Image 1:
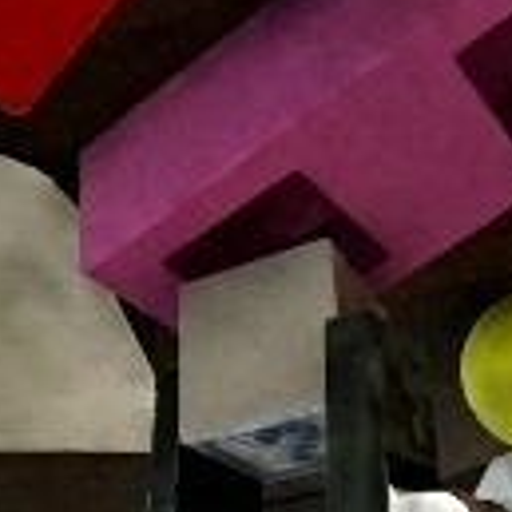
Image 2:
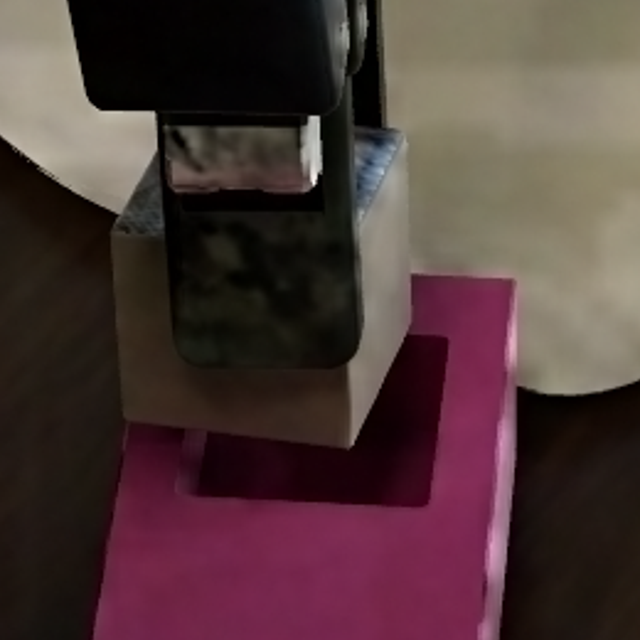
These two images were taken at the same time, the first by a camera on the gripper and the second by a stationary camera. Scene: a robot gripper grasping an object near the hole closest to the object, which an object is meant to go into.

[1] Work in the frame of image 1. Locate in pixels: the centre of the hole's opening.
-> (281, 260)
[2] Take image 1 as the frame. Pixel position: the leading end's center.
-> (287, 298)
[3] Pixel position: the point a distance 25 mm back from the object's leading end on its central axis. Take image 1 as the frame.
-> (302, 431)
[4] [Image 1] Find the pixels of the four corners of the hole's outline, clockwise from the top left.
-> (158, 262), (296, 167), (393, 256), (268, 334)
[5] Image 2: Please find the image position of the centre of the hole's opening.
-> (314, 414)
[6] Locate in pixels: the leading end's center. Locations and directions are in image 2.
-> (269, 373)
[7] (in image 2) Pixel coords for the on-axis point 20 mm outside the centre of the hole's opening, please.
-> (309, 296)
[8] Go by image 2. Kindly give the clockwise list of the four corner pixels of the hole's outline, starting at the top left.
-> (201, 323), (449, 336), (430, 508), (174, 495)
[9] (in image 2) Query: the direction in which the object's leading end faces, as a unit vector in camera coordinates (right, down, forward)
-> [0.03, 0.82, 0.57]
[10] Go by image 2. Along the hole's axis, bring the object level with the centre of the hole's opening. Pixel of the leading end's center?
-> (270, 391)
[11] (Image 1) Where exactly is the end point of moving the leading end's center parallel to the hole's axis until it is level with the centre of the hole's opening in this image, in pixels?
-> (284, 285)
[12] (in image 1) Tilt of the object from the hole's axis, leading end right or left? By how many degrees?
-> right, 7.4°
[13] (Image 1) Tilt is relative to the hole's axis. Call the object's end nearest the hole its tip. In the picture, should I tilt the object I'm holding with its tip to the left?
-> Yes
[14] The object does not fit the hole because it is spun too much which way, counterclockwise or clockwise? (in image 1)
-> clockwise
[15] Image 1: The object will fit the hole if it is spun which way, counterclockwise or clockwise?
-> counterclockwise
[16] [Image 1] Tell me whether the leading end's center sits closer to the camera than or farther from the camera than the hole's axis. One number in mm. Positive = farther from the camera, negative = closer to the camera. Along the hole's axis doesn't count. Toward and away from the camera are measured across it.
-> 6.6
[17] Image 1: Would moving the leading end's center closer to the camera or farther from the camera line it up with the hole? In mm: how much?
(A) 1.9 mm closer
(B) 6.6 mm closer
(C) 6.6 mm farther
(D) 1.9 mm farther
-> B
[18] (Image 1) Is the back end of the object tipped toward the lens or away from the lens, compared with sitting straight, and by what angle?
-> Away from the lens, 6.7°
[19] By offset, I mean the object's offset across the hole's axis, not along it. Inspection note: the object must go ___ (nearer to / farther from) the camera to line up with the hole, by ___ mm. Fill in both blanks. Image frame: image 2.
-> Nearer to, 4.2 mm
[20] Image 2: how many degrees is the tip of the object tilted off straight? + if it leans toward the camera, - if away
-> +9.9°
